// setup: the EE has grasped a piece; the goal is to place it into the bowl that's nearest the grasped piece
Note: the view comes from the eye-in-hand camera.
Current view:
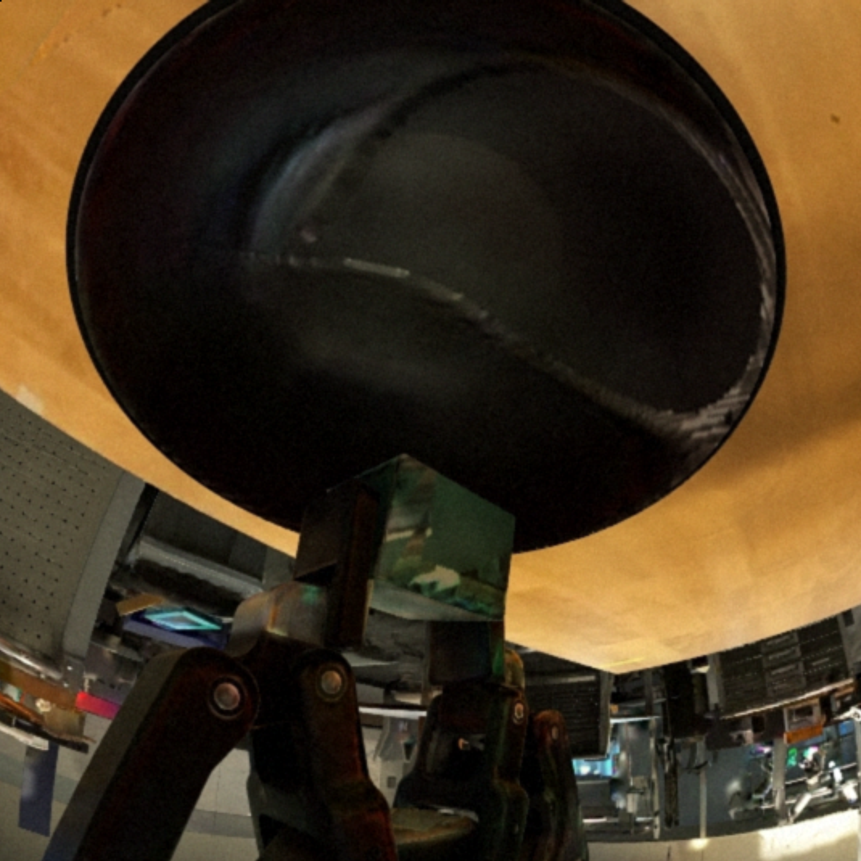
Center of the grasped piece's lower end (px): (416, 501)
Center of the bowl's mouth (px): (401, 394)
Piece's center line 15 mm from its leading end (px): (404, 553)
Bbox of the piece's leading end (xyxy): [324, 450, 518, 535]
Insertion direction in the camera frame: [0.05, -0.80, 0.59]
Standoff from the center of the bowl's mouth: 6 mm
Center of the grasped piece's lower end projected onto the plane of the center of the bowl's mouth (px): (418, 482)
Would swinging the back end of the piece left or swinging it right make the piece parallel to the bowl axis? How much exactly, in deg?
6° right
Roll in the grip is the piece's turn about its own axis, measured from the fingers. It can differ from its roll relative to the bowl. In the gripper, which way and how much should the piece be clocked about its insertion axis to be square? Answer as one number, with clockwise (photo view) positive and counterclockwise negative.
6°
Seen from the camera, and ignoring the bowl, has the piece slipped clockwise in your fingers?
No
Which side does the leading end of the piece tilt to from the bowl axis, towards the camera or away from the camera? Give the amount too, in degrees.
9° towards
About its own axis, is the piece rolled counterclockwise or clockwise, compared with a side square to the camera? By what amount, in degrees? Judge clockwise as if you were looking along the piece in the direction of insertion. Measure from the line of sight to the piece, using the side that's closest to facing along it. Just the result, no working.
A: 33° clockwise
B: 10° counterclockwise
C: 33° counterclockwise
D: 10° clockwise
A
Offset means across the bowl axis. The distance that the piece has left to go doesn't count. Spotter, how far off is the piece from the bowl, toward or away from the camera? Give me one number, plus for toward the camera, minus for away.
-33 mm
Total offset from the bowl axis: 34 mm
